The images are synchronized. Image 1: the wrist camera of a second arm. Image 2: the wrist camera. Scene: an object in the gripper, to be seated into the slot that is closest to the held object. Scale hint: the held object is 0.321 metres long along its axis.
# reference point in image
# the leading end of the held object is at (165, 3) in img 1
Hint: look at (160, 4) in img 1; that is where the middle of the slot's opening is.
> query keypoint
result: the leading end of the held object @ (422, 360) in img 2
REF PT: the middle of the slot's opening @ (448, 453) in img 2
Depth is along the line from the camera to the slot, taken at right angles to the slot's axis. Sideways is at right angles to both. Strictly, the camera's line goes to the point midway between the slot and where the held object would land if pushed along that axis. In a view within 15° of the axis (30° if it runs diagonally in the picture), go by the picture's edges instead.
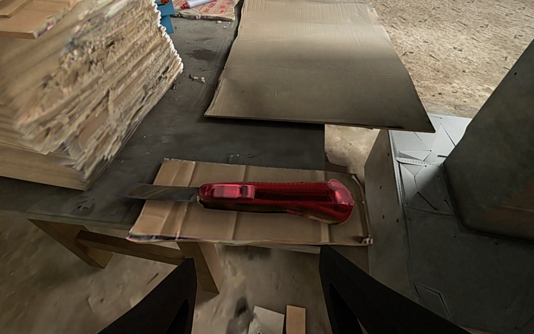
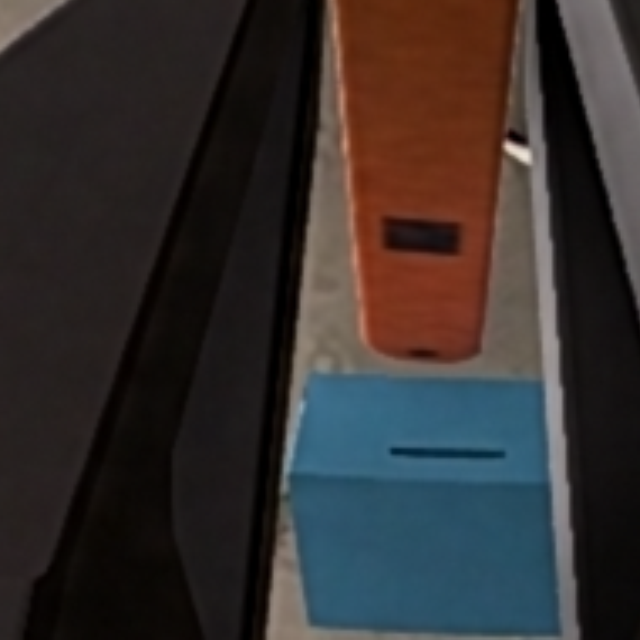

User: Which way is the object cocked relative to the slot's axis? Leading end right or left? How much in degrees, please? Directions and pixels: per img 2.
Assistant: 1° left

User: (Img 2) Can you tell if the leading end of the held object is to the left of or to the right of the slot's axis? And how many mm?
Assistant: 2.5 mm left

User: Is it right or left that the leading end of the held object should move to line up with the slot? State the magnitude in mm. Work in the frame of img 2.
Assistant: 2.5 mm right

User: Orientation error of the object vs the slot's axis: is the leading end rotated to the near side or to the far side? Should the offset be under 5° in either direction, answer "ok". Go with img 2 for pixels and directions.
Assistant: Far side

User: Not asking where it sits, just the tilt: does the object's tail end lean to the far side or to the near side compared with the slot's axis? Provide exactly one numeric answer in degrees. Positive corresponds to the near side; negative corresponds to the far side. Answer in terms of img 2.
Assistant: +31
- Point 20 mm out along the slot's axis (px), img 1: (164, 4)
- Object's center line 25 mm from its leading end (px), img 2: (423, 303)
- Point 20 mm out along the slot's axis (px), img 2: (441, 349)
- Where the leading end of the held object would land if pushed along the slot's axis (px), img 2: (429, 455)
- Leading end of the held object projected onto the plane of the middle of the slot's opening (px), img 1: (162, 4)

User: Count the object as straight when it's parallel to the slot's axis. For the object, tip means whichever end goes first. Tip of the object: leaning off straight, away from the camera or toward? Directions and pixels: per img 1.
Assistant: Away
